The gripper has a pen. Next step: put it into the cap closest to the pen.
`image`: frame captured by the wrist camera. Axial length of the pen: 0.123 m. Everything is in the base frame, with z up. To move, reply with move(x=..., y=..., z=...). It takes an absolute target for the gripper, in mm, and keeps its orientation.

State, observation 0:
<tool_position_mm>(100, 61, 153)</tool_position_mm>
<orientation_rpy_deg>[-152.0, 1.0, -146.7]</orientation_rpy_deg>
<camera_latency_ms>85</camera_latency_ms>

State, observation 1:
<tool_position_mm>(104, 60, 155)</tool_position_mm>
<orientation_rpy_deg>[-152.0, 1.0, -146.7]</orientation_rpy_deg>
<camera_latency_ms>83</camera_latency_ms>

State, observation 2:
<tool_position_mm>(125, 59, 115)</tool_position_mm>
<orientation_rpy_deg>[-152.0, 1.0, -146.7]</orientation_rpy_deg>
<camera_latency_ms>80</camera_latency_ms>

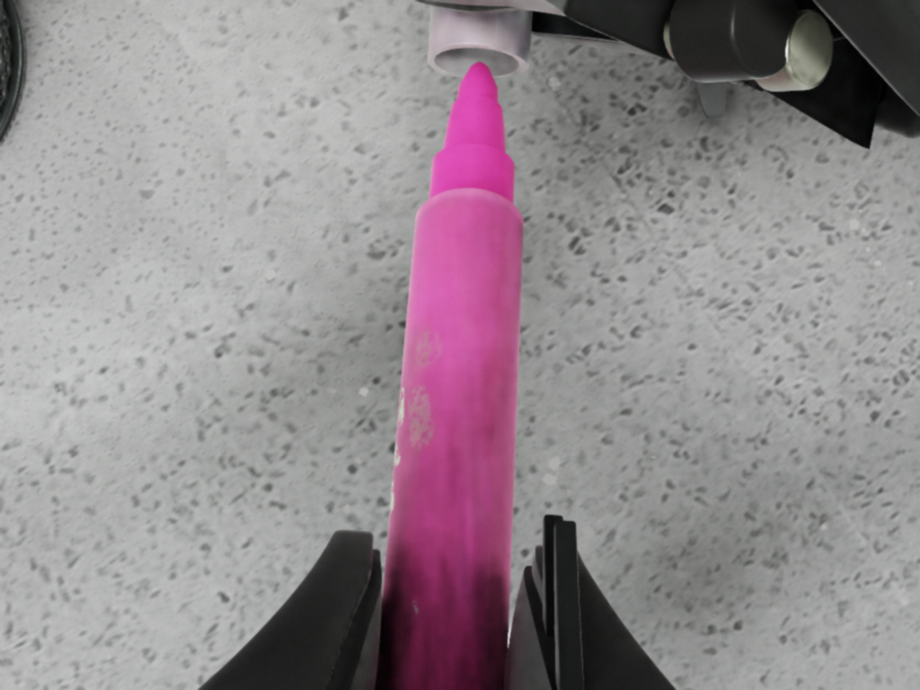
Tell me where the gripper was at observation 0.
(100, 61, 153)
